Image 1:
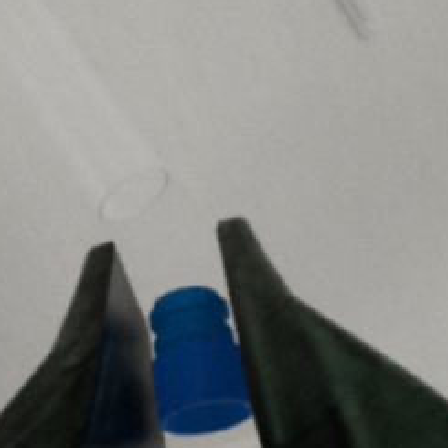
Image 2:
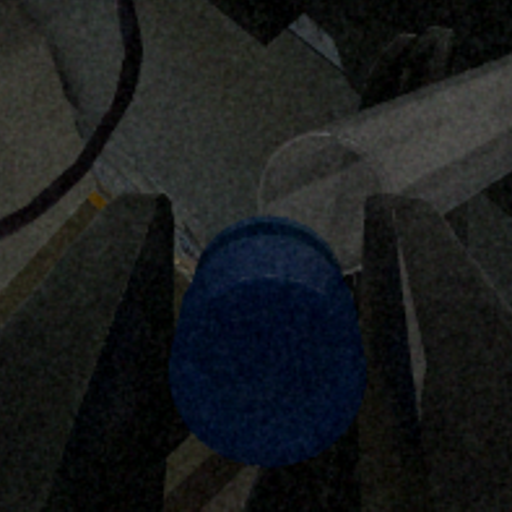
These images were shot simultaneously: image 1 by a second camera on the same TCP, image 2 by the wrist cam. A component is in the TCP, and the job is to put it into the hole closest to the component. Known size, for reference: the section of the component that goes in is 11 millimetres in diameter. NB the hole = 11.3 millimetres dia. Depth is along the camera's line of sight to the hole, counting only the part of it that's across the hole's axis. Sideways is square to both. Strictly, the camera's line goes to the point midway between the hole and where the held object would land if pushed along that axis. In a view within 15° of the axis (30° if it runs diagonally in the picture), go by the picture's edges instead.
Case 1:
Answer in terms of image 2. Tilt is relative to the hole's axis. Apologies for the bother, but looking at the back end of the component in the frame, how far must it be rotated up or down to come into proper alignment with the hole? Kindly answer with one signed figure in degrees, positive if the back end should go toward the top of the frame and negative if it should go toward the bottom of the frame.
+18°
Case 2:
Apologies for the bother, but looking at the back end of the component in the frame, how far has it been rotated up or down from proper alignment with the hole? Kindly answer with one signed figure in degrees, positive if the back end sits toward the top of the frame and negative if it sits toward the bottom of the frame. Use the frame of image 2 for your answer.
-18°
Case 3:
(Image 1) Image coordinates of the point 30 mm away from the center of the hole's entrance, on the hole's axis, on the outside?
[247, 360]
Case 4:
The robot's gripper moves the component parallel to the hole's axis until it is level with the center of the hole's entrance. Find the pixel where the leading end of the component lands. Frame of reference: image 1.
[117, 199]
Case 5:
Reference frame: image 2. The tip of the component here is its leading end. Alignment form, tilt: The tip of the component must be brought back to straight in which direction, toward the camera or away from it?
The tip must be brought back 15° toward the camera.
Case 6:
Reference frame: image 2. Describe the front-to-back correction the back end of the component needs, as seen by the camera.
Leaning away from the camera
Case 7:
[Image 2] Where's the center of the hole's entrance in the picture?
[325, 203]
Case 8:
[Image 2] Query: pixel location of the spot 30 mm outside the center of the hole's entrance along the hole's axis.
[177, 278]
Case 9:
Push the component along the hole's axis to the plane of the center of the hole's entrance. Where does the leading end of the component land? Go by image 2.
[352, 232]
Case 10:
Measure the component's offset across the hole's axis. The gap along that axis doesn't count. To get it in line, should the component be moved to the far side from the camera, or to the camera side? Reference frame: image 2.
To the far side from the camera, 0.9 mm.
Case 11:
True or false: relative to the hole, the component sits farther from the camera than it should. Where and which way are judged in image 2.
False
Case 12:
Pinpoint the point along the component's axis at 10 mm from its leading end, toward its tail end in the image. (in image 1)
[198, 369]
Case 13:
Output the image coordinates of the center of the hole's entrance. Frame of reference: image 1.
[135, 196]
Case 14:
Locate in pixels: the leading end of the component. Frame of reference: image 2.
[268, 280]
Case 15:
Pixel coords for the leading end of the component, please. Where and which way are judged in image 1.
[186, 302]
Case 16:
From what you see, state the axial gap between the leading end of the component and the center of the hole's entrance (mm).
19.0
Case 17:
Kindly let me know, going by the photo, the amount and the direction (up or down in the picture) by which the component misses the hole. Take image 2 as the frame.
Down, 3.1 mm
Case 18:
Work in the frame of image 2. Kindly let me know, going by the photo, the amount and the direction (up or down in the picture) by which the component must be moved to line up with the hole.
Up, 3.1 mm
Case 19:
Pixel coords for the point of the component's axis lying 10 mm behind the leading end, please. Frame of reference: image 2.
[267, 334]
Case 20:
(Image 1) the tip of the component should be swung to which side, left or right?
left
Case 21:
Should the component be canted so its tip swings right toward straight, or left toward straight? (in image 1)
Left
